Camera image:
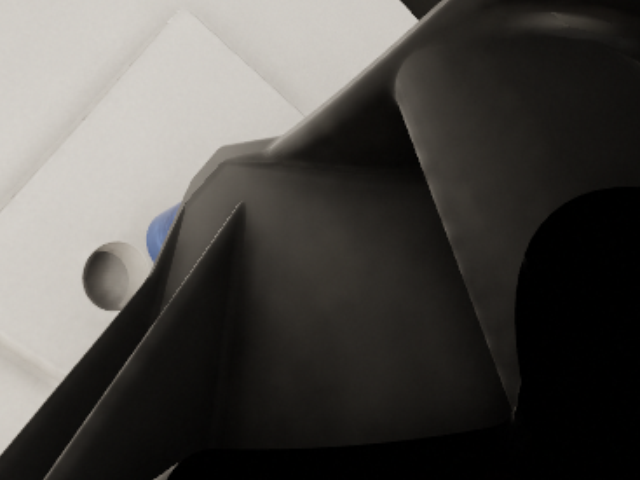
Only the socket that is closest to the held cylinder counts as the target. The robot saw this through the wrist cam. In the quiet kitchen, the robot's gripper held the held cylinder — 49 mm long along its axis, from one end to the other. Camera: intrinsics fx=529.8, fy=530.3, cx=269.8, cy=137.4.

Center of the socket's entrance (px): x=116, y=275
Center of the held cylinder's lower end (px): x=175, y=242
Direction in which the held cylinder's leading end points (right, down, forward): [-0.54, 0.33, 0.77]
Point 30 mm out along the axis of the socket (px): x=164, y=258
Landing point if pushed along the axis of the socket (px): x=154, y=251
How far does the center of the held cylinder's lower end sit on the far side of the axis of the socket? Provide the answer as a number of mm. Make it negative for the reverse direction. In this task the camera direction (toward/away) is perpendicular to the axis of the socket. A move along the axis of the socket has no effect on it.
11
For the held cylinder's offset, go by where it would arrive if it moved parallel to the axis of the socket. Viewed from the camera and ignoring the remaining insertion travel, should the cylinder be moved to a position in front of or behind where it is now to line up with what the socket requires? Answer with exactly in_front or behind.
in_front
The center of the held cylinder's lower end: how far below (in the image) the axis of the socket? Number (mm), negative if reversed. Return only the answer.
-2
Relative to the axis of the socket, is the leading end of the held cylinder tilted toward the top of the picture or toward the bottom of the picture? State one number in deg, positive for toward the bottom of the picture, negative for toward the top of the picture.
1
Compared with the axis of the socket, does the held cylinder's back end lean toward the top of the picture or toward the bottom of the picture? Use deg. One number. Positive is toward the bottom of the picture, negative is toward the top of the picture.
-1
